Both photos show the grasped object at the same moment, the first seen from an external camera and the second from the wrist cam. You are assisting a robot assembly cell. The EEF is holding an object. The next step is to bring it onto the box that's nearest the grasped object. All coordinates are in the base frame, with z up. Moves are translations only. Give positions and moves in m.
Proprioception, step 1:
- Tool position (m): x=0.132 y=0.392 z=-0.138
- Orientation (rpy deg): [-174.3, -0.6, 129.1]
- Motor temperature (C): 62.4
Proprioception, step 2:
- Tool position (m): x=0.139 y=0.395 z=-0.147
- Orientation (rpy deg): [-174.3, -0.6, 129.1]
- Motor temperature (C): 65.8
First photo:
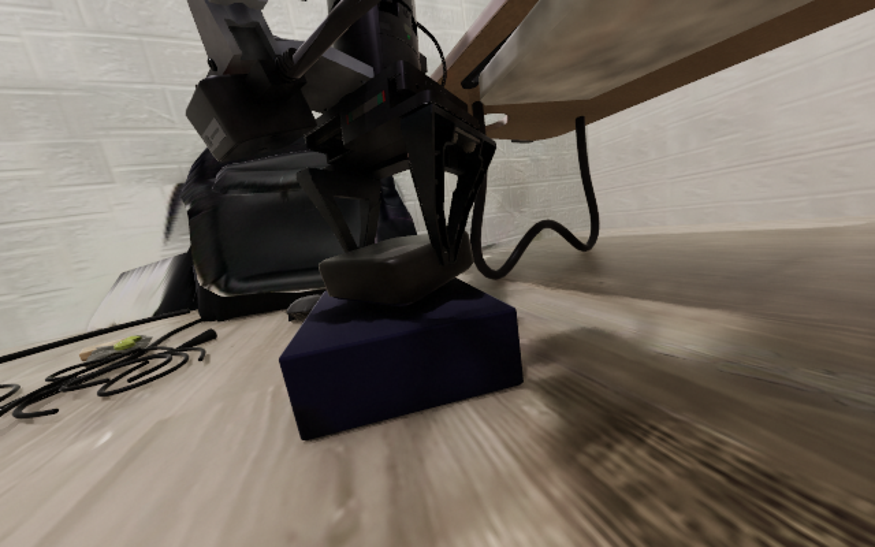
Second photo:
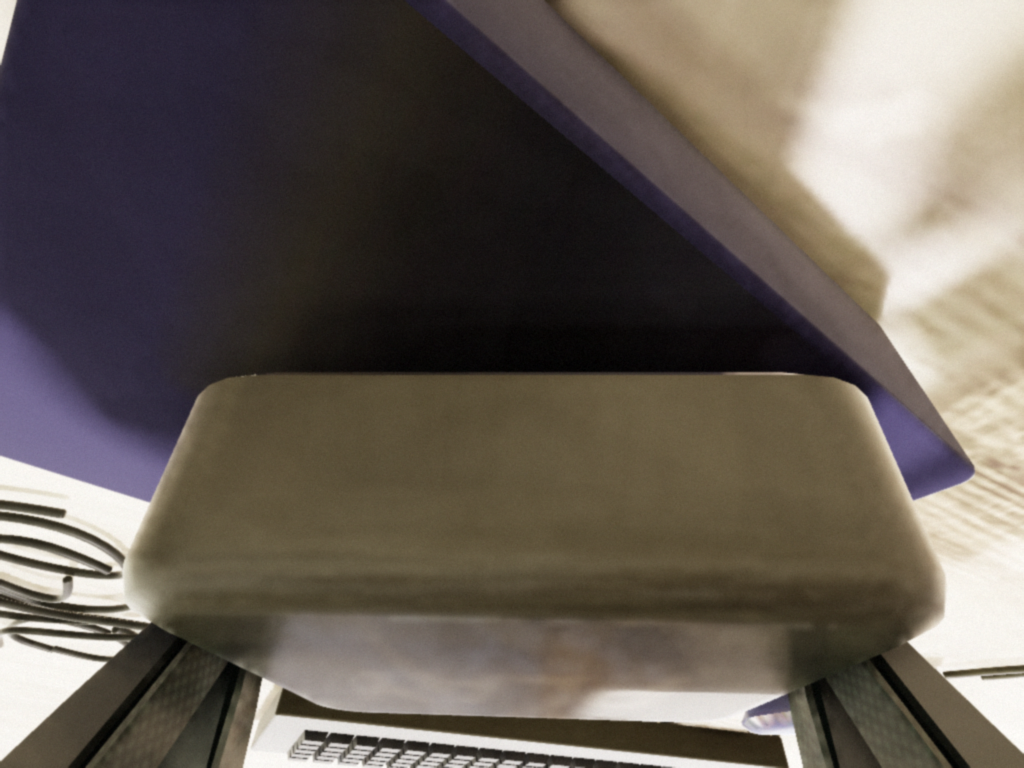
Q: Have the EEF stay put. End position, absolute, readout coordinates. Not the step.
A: x=0.139 y=0.395 z=-0.147

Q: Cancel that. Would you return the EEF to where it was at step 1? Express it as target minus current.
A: x=-0.007 y=-0.003 z=0.009
